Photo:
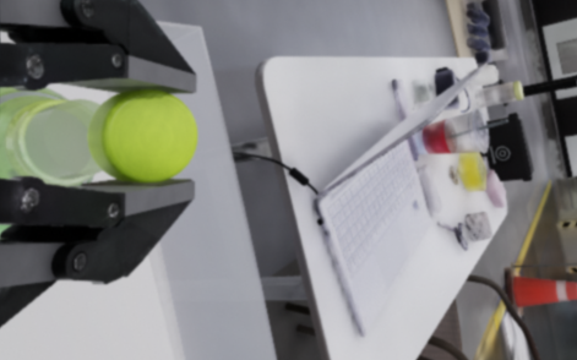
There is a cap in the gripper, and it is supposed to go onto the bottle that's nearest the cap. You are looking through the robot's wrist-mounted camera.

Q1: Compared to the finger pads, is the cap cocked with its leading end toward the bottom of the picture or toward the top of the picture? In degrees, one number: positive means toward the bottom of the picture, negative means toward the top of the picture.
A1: -0.2
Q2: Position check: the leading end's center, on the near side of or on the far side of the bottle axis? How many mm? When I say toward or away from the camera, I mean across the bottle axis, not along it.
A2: far side, 4.7 mm
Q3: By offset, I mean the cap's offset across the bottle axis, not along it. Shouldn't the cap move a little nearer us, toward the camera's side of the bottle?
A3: Yes
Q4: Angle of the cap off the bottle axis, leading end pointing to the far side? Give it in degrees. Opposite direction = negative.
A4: 16.2
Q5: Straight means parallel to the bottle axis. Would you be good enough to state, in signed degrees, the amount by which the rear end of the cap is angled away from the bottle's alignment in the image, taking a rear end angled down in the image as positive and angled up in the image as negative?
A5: +5.3°
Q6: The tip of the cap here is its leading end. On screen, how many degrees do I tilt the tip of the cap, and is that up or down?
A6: 5.3°, down
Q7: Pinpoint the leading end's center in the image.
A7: (138, 136)
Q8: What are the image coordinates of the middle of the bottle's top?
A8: (85, 136)
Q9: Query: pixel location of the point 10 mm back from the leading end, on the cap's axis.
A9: (152, 136)
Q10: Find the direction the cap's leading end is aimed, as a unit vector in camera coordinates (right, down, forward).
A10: [-0.76, 0.02, 0.65]
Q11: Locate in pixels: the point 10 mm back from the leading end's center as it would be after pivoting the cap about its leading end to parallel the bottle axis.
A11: (159, 131)
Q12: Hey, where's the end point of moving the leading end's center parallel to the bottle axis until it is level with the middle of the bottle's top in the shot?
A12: (102, 145)
